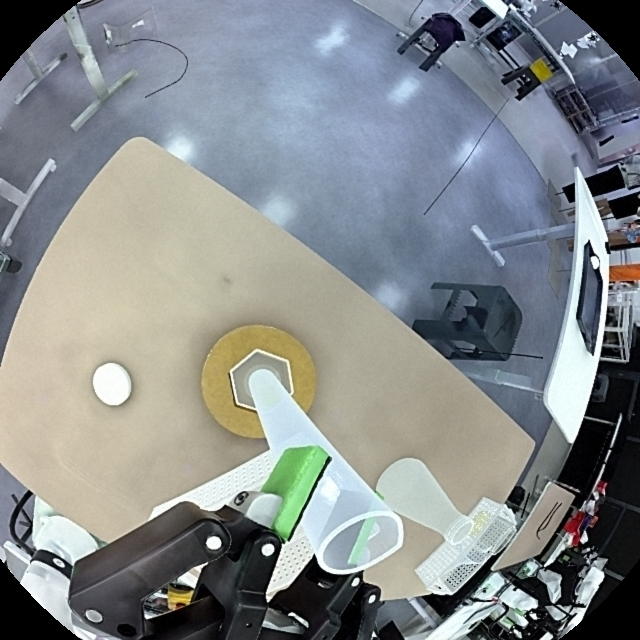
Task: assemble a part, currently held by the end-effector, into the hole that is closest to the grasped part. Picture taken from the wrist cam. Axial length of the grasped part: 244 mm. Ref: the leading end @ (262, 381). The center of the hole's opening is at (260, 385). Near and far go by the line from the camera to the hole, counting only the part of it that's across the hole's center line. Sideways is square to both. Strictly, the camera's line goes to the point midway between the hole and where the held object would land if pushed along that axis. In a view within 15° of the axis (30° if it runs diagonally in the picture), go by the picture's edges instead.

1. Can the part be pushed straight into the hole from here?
No. Move the part 0.4 cm left and 0.4 cm away from the camera. Then slide it straight in.
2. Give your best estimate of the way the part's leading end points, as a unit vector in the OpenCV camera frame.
[-0.33, -0.03, 0.94]
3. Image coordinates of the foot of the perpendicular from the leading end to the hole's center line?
(260, 386)
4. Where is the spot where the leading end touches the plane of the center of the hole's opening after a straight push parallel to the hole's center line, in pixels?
(261, 380)
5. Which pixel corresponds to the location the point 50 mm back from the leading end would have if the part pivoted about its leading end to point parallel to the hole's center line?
(268, 394)
